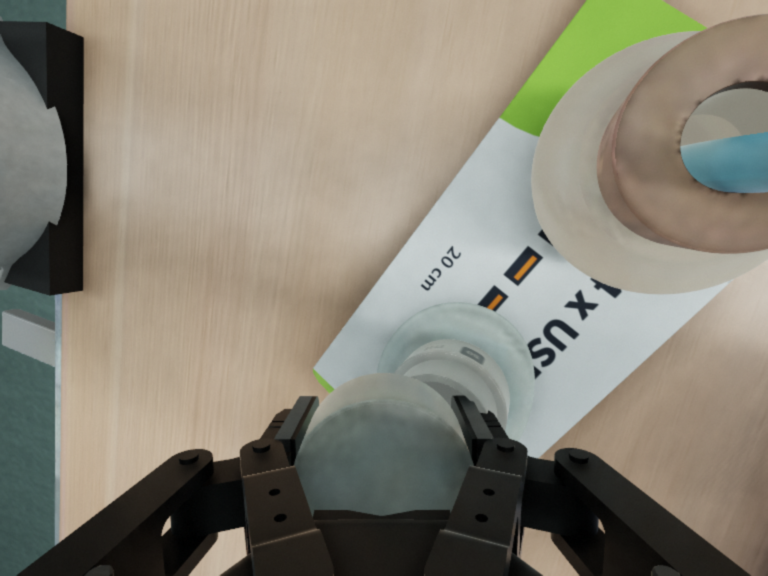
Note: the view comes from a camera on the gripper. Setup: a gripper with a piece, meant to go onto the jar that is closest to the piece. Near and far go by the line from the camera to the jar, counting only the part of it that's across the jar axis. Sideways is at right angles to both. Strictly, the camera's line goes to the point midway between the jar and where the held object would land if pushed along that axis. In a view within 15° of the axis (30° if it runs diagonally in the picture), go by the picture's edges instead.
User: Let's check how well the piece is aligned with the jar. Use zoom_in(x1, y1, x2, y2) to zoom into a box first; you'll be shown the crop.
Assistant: zoom_in(270, 290, 540, 560)
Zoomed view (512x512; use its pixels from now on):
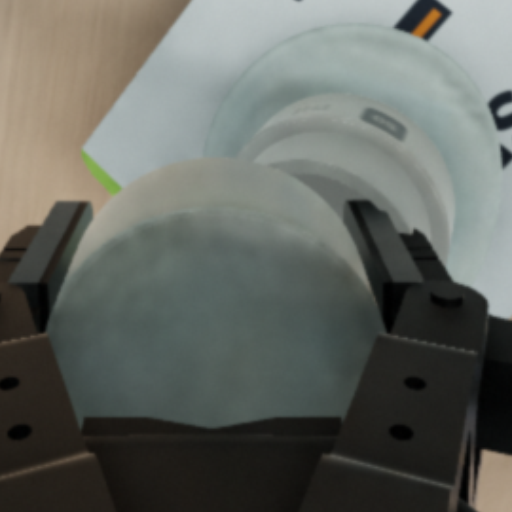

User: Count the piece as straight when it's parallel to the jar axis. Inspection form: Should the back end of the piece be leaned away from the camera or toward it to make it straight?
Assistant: The back end should be leaned 10° away from the camera.
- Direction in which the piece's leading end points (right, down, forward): [0.01, -0.14, 0.99]
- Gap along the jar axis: 22.6 mm
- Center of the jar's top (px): (309, 265)
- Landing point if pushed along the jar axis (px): (253, 246)
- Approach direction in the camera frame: [0.33, -0.14, 0.93]

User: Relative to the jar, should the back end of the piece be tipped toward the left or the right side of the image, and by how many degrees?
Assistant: Toward the left side, 16 degrees

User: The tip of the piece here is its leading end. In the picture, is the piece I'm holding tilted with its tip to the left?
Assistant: Yes
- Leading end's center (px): (217, 300)
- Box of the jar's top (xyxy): [207, 160, 422, 368]
